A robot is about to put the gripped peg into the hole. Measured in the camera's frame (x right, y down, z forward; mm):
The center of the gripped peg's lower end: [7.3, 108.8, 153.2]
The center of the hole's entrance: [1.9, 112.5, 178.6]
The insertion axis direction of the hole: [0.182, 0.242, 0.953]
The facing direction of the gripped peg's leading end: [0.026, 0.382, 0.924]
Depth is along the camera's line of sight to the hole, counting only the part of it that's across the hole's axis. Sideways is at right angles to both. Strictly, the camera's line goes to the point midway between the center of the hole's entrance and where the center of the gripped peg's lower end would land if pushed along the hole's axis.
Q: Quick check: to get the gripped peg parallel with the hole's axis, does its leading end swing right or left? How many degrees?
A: 4.8° right
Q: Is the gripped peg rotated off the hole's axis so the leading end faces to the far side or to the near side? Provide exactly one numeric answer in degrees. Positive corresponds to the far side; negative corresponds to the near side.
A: +11.2
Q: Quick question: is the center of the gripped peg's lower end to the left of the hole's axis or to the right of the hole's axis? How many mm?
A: 10.1 mm right
